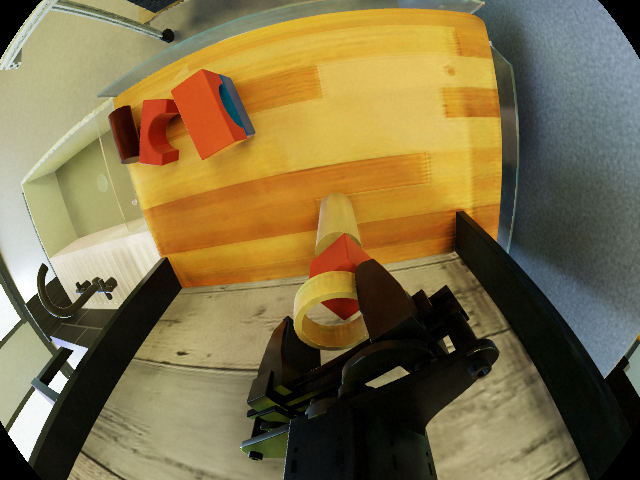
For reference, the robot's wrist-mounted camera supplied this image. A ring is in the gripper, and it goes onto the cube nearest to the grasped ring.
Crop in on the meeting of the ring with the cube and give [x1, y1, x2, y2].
[250, 210, 410, 370]
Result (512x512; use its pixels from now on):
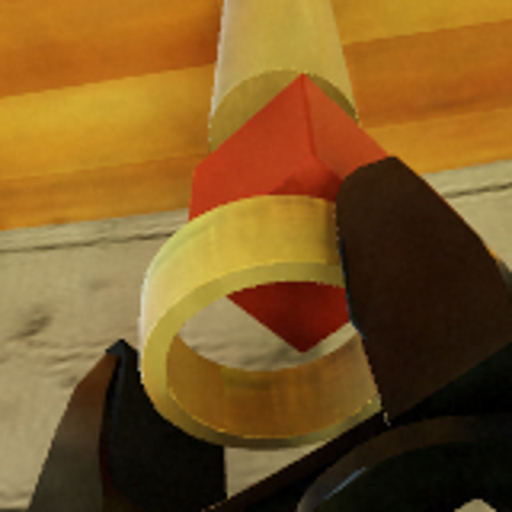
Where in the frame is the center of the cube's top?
[308, 265]
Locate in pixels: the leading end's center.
[272, 299]
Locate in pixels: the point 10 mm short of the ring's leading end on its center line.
[279, 344]
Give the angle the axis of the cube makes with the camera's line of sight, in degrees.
37.9
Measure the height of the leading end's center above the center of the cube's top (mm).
5.8
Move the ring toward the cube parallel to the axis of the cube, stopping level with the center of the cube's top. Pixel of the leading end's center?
[272, 276]
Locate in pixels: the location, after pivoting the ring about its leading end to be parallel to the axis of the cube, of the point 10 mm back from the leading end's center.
[272, 342]
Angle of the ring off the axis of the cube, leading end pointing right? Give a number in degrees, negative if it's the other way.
-5.2
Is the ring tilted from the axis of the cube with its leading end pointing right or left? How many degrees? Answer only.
5.2 degrees left
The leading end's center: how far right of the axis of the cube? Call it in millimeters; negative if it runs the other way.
-6.0
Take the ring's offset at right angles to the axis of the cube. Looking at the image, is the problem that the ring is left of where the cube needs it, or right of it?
It's left of it.
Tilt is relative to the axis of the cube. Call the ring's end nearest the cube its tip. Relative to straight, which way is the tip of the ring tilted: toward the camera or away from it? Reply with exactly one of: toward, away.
toward
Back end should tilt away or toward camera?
toward
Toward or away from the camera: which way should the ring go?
Toward the camera
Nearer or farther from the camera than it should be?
farther
